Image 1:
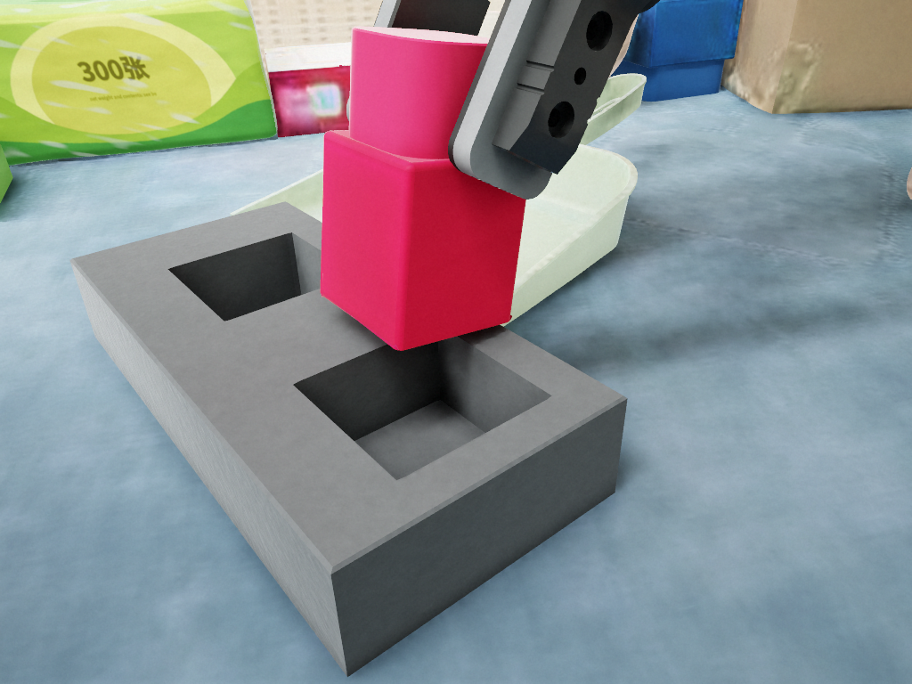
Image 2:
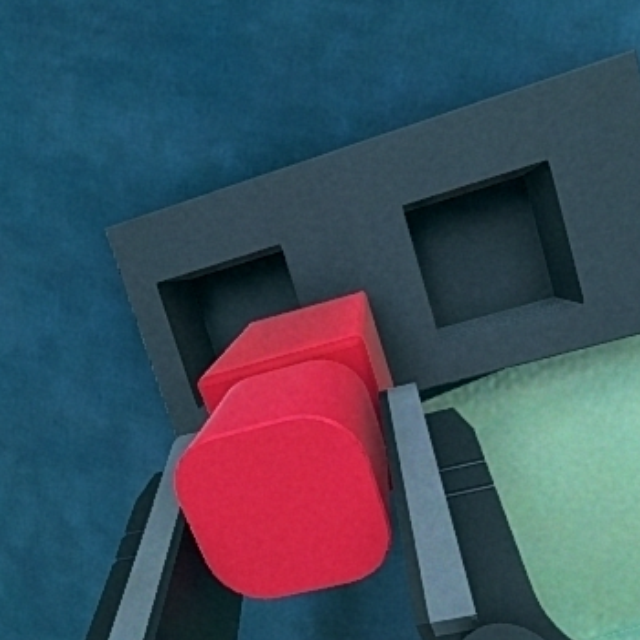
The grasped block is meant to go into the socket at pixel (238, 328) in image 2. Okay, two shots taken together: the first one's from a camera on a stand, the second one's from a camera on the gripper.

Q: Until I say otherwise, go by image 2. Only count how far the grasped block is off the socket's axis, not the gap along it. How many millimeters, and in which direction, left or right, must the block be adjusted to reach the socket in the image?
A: 25 mm, left
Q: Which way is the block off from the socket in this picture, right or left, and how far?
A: Right, 25 mm
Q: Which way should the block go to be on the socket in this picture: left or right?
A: left
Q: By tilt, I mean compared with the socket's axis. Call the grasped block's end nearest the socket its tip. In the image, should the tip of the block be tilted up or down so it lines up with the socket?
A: down
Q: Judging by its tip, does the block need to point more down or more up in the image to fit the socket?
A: down
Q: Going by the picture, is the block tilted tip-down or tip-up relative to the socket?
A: tip-up
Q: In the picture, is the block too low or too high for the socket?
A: It's too low in the picture.
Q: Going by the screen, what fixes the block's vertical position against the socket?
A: Bring it higher
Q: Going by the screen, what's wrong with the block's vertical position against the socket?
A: It's low
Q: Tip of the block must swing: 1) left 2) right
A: 2
